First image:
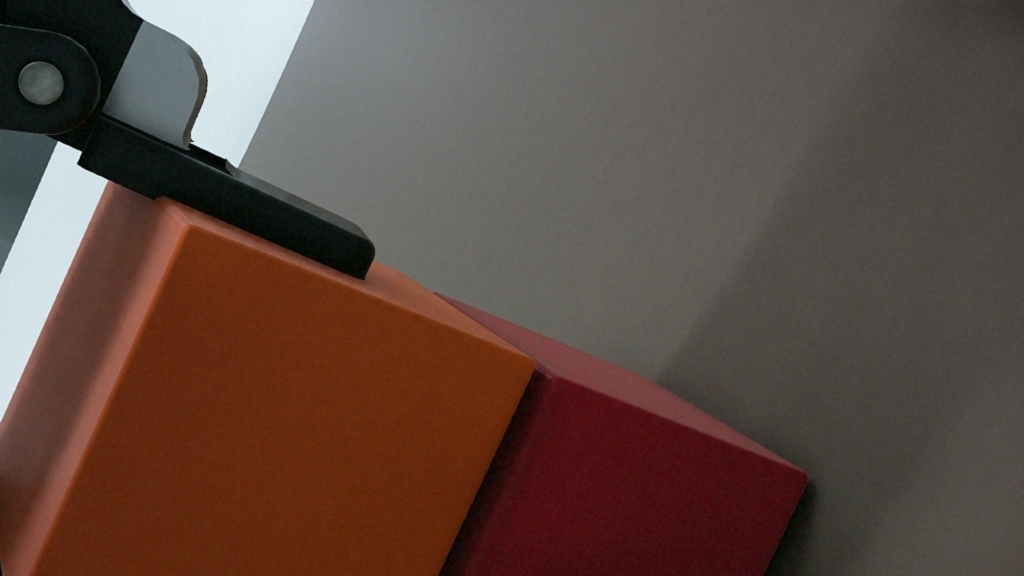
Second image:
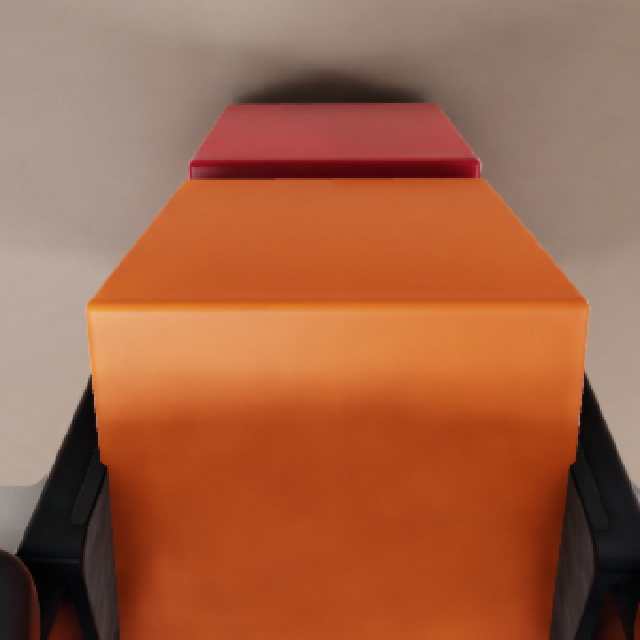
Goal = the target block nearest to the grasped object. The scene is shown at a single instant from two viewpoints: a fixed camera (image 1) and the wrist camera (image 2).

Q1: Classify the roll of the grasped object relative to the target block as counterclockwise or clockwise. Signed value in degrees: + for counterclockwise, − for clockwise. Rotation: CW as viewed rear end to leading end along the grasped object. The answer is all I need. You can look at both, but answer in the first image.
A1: 0

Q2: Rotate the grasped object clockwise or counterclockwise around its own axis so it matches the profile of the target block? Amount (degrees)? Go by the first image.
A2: 0 deg
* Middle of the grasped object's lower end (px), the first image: (394, 460)
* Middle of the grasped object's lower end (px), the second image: (335, 317)
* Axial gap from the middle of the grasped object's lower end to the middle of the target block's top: 2.7 mm

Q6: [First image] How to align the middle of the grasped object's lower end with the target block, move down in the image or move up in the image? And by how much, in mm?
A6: 0.9 mm down

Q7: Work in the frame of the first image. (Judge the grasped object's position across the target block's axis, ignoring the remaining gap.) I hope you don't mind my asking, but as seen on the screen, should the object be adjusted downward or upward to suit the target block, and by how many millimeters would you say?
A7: Downward, 0.9 mm
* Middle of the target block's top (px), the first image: (415, 473)

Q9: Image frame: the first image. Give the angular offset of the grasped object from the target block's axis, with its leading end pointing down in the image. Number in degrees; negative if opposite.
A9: 0
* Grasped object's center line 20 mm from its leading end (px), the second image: (336, 377)
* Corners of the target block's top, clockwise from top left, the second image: (184, 160), (484, 158), (468, 413), (202, 416)

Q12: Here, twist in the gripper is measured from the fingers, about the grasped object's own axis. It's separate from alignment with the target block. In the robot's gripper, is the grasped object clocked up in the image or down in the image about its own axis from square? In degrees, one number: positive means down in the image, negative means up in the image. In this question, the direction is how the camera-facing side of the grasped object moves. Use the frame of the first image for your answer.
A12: -1
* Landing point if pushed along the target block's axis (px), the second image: (334, 310)

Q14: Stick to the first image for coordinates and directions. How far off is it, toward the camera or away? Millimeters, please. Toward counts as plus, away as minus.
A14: -2.9 mm

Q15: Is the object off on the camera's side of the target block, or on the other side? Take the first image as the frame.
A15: the other side
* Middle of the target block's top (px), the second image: (335, 294)
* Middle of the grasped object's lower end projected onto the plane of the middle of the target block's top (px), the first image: (409, 465)
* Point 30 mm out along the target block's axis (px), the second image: (339, 394)
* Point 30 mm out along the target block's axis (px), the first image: (227, 414)

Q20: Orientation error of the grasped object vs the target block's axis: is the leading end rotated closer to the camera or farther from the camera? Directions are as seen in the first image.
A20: Farther
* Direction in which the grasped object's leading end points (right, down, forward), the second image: [0.00, -0.26, 0.97]

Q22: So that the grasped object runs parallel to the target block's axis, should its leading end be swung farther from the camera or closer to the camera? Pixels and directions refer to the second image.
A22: Closer

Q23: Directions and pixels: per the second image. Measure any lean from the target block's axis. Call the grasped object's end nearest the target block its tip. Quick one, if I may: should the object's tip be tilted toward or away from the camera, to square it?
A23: Toward

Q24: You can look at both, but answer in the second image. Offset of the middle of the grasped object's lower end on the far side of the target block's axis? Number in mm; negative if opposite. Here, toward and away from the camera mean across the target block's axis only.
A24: 3.0

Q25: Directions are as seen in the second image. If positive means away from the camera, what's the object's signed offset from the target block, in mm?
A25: +3.0 mm
